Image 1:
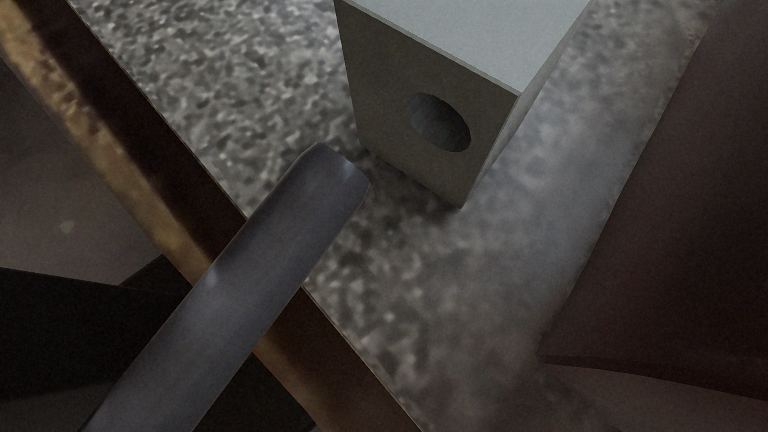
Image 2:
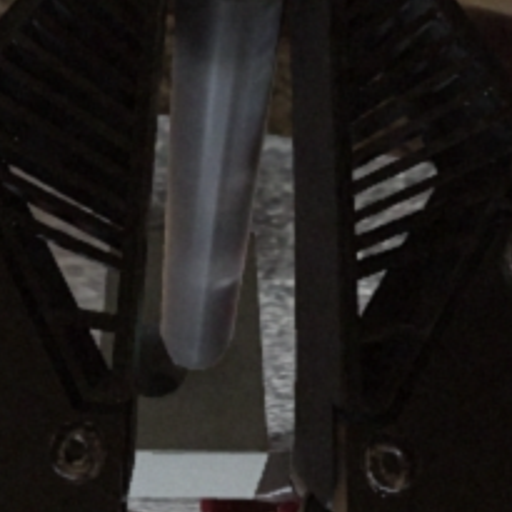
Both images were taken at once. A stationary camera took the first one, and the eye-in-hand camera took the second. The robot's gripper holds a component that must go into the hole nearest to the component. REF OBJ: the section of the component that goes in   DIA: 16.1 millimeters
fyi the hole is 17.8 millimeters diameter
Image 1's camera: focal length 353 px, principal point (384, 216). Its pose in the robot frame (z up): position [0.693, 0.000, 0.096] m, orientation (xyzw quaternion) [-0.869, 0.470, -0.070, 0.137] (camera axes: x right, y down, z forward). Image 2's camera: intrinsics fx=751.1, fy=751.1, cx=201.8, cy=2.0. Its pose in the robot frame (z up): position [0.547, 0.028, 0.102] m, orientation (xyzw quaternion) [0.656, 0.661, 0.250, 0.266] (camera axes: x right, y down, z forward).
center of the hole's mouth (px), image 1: (436, 124)
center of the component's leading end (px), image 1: (343, 163)
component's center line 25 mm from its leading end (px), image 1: (267, 261)
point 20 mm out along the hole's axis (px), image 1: (384, 190)
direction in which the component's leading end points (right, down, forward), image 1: [0.59, -0.80, 0.12]
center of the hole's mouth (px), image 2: (154, 358)
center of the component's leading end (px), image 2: (195, 339)
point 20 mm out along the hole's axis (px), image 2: (155, 322)
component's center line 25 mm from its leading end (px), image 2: (202, 271)
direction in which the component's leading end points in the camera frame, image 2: [-0.06, 0.81, 0.58]
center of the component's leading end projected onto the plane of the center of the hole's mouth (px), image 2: (191, 377)
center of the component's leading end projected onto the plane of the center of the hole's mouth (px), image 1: (404, 92)
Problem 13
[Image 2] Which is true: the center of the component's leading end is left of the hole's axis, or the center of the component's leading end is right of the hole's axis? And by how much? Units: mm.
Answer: 9.4 mm right
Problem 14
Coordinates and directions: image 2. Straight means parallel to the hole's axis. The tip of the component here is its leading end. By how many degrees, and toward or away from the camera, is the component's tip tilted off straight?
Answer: 7 degrees, toward the camera.
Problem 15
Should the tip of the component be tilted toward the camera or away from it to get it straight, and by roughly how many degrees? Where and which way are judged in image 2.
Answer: Away from the camera, 7°
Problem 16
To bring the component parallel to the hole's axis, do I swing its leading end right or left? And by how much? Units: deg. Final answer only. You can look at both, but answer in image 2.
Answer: 0 degrees
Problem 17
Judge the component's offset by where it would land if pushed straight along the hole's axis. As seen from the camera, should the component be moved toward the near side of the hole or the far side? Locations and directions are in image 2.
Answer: far
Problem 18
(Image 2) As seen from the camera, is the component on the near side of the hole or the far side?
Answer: near
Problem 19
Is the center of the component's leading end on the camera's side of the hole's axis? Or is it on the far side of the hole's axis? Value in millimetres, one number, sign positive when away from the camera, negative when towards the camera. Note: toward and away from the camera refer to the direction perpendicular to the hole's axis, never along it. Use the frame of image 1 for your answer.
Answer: -0.9
